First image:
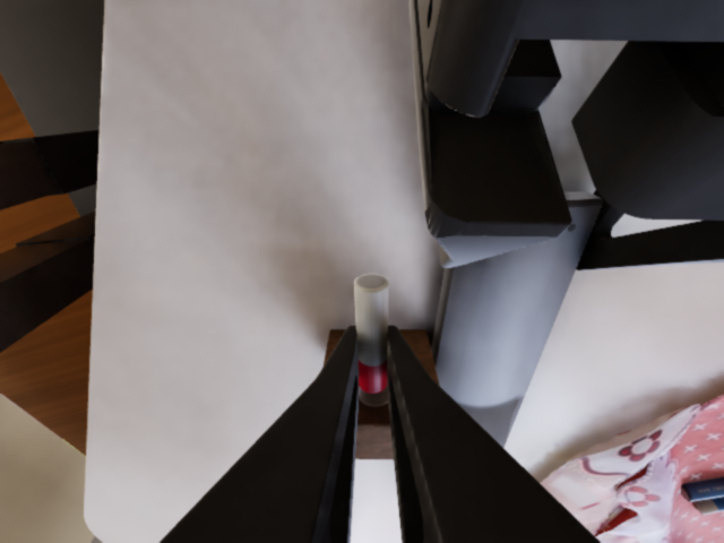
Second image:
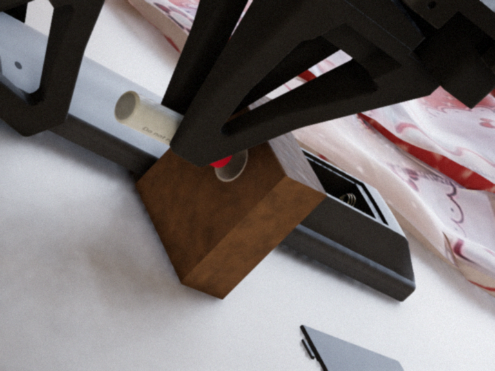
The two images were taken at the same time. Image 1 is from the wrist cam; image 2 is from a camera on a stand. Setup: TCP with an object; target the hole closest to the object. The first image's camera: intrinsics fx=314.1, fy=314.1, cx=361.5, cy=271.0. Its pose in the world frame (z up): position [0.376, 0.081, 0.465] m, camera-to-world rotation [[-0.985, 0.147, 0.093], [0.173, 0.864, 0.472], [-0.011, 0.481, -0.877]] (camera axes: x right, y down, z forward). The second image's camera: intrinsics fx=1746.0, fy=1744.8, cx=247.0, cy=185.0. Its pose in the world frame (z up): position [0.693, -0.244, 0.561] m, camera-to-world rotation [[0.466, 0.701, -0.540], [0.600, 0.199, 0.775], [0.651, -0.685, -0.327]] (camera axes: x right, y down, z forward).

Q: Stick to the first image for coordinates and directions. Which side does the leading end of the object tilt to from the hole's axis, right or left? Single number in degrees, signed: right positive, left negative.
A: 0.2

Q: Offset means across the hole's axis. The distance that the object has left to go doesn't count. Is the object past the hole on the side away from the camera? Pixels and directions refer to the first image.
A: No

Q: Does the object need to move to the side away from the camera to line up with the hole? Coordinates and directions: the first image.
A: Yes

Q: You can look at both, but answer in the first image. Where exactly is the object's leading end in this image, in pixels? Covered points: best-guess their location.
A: (373,384)

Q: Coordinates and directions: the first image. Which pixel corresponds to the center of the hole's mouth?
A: (375,390)

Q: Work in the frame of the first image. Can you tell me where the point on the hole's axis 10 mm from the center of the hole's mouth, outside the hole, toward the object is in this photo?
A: (374,371)

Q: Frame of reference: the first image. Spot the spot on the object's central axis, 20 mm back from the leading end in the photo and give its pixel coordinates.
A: (372,343)

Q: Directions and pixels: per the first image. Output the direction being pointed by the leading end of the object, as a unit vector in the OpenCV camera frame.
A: [0.03, 0.87, 0.49]

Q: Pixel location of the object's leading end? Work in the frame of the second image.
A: (225,153)

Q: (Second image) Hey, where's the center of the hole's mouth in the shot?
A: (231,160)

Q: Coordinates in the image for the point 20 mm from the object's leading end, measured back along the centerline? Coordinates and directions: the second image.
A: (181,133)

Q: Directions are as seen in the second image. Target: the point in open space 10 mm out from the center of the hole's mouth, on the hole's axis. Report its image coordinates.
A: (209,150)

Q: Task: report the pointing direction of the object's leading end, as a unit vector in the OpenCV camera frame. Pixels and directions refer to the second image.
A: [0.65, 0.30, 0.69]

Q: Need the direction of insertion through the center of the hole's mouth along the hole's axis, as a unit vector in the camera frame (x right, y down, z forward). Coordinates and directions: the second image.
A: [0.66, 0.30, 0.69]

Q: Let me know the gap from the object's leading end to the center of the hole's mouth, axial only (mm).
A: 4.7

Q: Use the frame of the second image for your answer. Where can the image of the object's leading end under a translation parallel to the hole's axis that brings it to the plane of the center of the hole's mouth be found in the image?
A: (235,158)

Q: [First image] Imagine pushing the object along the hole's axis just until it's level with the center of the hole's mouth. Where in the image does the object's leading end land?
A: (373,393)
